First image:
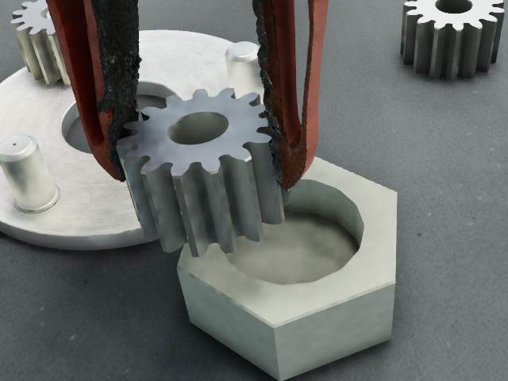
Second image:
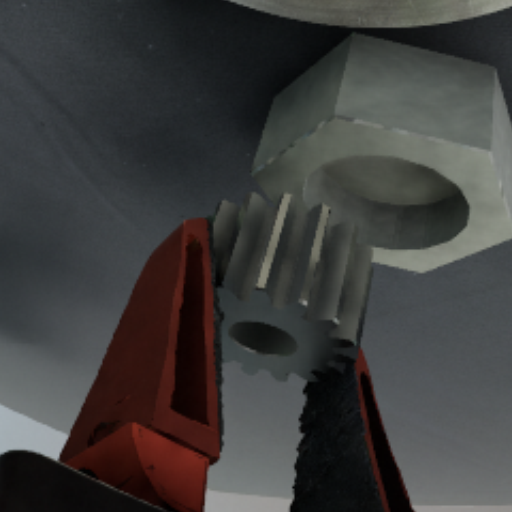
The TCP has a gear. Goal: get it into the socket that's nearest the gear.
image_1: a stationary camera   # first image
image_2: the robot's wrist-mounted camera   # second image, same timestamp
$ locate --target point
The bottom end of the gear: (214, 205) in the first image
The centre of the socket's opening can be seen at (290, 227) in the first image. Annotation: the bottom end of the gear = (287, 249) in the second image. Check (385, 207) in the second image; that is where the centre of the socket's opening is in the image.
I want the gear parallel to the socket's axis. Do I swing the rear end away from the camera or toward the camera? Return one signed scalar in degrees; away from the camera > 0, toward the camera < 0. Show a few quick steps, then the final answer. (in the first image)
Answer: If it were straight, the gear would be seen about 46° from end-on
It's seen about 53° from end-on
Its rear end leans 53 - 46 = 7° away from the camera, so its leading end points toward the camera
=> -7

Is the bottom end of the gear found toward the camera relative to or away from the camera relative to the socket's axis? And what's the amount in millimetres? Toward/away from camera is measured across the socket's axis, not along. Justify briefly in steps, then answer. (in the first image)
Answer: The first image: leading end at (214, 205), socket at (290, 227)
The second image: leading end at (287, 249), socket at (385, 207)
Let g be the gap along the axis, d the offset away from the first image's camera, and s the offset to the right in the first image
s ≈ -20.8 mm
In the first image it looks 7.5 mm out along the axis: 0.69 g + 0.72 d + 0.05 s = 7.5
In the second image it looks 14.1 mm out along the axis: 0.84 g - 0.5 d + 0.2 s = 14.1
Solving: g = 18.3 mm, d = -5.7 mm
=> Toward, 5.7 mm

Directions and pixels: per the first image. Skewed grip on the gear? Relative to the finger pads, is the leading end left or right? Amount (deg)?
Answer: 0°

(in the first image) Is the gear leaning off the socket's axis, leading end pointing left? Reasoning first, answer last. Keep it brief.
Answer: Leading end at (214, 205)
20 mm back along its center line: (201, 145)
If it were straight, that would be at (204, 150)
The difference has a component of 2.7 px left
At about 3.9 px/mm, that's 2.7 / 3.9 = 0.7 mm
Its rear end leans asin(0.7 / 20) = 2° that way, so its leading end points right
=> No
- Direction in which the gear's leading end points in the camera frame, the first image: [0.13, 0.80, 0.59]
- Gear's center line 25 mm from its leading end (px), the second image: (263, 338)
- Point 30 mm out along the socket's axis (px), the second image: (365, 313)
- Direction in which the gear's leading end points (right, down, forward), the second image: [0.23, -0.70, 0.67]
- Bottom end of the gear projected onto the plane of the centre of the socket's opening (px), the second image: (304, 187)
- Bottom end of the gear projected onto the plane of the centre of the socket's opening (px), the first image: (222, 250)

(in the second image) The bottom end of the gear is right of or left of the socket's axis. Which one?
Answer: Left
